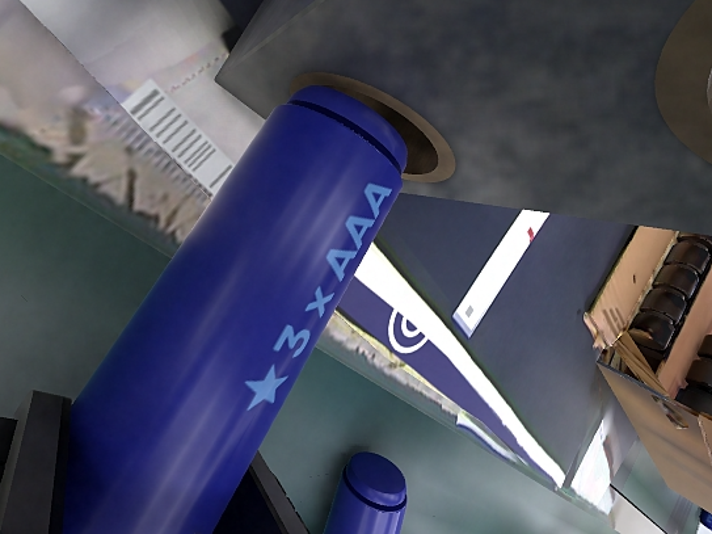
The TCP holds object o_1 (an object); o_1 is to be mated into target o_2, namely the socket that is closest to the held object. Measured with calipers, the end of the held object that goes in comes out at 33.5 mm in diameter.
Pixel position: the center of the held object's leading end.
(353, 123)
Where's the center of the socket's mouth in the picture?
(368, 134)
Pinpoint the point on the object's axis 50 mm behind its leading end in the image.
(232, 321)
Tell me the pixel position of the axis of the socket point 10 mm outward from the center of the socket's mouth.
(347, 170)
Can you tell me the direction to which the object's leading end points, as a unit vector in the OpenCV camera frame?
[0.52, -0.85, 0.08]
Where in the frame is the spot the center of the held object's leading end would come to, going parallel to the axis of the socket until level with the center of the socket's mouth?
(357, 118)
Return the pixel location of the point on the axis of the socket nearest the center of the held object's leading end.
(365, 140)
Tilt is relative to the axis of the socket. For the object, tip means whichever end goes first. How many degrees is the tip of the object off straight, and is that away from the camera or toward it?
1.5°, toward the camera
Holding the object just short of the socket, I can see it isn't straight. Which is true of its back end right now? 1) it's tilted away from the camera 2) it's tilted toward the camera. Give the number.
1
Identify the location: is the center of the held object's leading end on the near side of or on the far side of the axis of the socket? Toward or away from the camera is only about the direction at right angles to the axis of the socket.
Near side
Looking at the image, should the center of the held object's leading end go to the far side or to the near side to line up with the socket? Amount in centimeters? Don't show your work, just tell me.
Far side, 0.5 cm
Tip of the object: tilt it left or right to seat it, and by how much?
Left by 1.8°
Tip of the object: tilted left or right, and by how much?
Right by 1.8°
